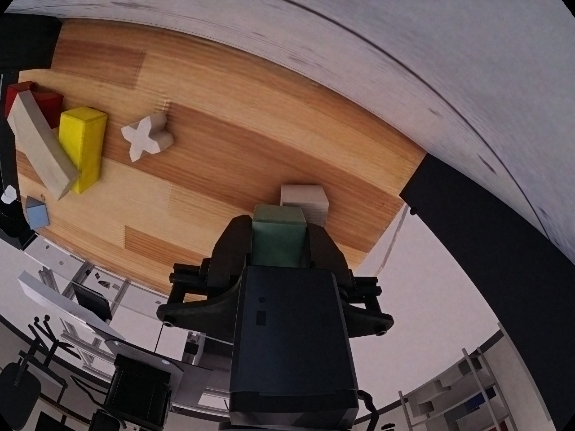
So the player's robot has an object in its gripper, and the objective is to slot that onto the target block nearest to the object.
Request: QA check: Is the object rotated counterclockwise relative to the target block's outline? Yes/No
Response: No

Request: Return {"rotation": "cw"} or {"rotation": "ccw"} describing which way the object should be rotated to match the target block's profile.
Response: {"rotation": "ccw"}

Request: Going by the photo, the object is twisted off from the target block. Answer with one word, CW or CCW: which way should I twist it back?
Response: CCW

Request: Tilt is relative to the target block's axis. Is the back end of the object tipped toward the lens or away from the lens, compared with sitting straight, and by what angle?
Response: Toward the lens, 11°

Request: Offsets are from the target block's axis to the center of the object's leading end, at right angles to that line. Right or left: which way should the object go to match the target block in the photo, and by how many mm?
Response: Right, 18.6 mm

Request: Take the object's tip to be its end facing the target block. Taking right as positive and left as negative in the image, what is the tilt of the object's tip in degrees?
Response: -2°

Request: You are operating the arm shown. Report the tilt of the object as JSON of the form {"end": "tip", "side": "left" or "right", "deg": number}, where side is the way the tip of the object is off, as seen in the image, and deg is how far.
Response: {"end": "tip", "side": "left", "deg": 2}
